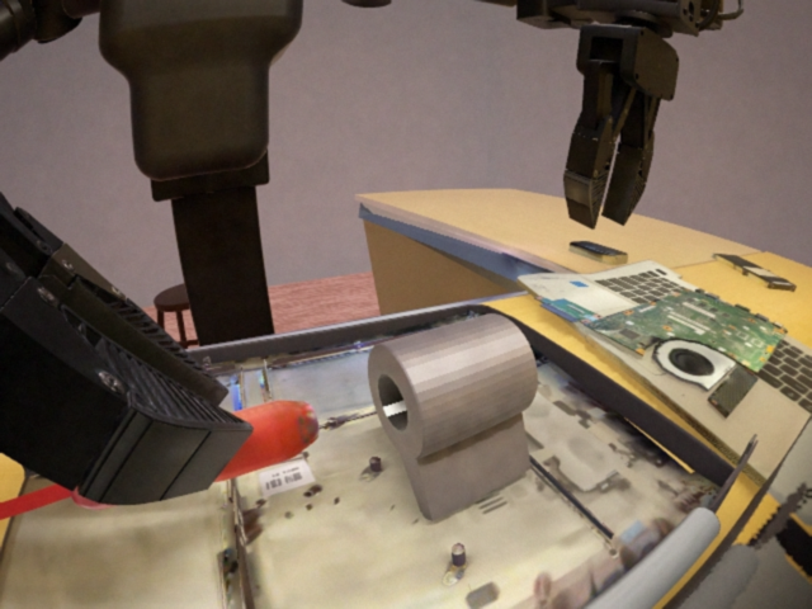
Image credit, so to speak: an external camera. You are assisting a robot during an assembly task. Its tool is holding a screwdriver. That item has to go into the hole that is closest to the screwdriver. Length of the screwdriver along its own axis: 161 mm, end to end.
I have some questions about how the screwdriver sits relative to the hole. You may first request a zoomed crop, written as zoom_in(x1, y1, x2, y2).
zoom_in(250, 270, 460, 480)
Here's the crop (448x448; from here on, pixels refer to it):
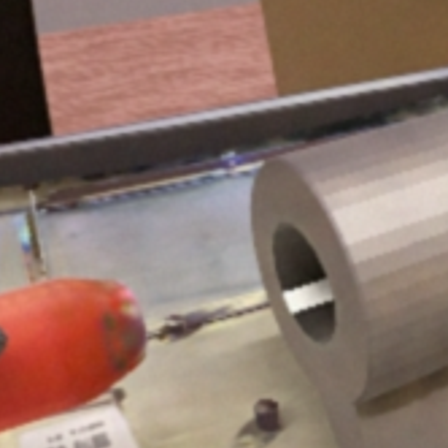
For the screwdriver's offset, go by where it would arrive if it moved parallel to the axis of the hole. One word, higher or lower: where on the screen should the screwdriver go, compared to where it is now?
lower
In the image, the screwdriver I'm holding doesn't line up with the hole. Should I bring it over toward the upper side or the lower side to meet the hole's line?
lower
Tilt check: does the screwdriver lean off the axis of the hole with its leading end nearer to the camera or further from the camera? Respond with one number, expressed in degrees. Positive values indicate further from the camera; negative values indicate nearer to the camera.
11
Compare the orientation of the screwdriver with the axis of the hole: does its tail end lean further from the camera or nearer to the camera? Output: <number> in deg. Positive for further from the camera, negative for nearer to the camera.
-11
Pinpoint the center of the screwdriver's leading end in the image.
(134, 315)
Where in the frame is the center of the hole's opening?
(302, 284)
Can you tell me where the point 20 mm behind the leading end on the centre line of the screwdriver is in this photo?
(24, 353)
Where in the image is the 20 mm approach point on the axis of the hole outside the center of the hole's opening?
(198, 318)
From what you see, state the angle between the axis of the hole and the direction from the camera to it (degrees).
70°
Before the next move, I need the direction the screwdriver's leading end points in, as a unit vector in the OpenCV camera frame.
[0.78, -0.19, 0.60]
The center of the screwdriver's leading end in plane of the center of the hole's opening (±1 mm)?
No
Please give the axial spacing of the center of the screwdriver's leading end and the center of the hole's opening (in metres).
0.0306 m
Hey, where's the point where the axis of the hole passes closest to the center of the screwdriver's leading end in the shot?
(140, 335)
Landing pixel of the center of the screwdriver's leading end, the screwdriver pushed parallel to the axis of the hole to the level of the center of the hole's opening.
(297, 265)
